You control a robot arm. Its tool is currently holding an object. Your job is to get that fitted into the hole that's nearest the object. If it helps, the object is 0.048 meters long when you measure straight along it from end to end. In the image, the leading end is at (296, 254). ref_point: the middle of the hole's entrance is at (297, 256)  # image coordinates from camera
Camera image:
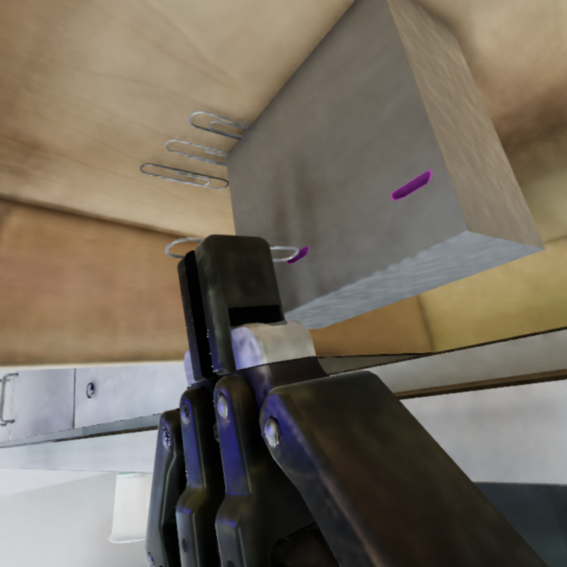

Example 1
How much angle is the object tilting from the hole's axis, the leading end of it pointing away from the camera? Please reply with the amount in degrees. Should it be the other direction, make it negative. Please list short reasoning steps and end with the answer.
If it were straight, the object would be seen about 51° from end-on
It's seen about 50° from end-on
Its rear end leans 51 - 50 = 1° closer to the camera, so its leading end points farther from the camera
So: 1

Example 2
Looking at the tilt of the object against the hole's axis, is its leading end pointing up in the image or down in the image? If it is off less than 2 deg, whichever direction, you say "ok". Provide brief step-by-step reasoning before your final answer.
Leading end at (296, 254)
30 mm back along its center line: (221, 251)
If it were straight, that would be at (220, 246)
The difference has a component of 5.7 px down in the image
At about 3.26 px/mm, that's 5.7 / 3.26 = 1.7 mm
Its rear end leans asin(1.7 / 30) = 3° that way, so its leading end points up in the image
So: up

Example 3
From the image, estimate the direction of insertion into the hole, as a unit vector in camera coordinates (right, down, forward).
[0.83, 0.08, 0.55]

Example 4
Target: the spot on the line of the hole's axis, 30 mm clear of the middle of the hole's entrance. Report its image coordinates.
(222, 247)

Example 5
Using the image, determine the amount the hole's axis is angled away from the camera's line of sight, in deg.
51

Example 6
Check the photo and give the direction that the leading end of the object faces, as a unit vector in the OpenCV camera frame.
[0.83, 0.02, 0.56]

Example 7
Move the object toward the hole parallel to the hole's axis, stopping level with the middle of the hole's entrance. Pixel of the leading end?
(298, 255)
